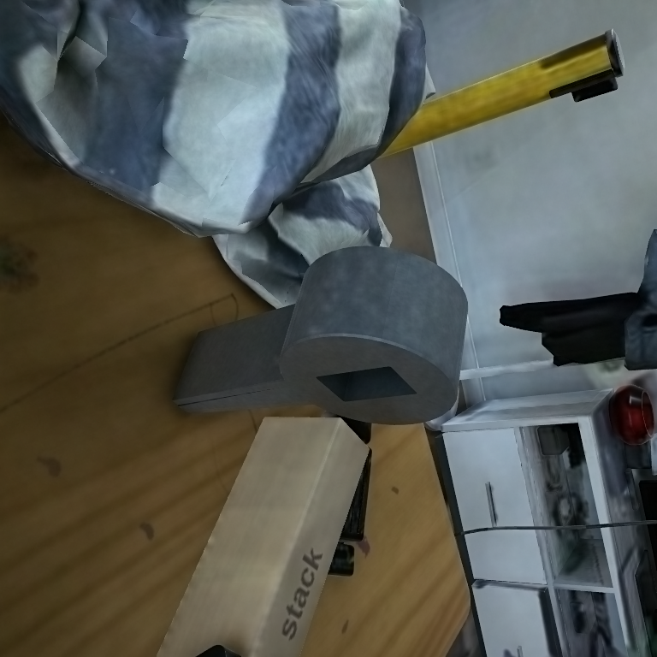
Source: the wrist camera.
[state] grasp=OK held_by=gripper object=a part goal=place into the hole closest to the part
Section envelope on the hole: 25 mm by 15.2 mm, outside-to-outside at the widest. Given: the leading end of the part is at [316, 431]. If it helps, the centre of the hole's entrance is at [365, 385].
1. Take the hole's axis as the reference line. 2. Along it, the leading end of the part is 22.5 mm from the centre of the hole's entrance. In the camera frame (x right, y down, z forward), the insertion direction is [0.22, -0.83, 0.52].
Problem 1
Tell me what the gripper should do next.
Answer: Tilt the part's tail end 7° right, pivoting on its leading end. Move the part 10 mm right and 14 mm to the far side. Then push it straight in.
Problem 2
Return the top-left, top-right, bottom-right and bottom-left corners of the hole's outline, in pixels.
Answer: [314, 376], [390, 366], [417, 393], [344, 401]
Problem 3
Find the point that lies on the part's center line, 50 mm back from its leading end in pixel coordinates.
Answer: [231, 646]
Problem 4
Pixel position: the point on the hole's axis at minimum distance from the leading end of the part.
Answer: [349, 460]
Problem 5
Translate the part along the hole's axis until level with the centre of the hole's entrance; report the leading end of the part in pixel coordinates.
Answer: [335, 353]
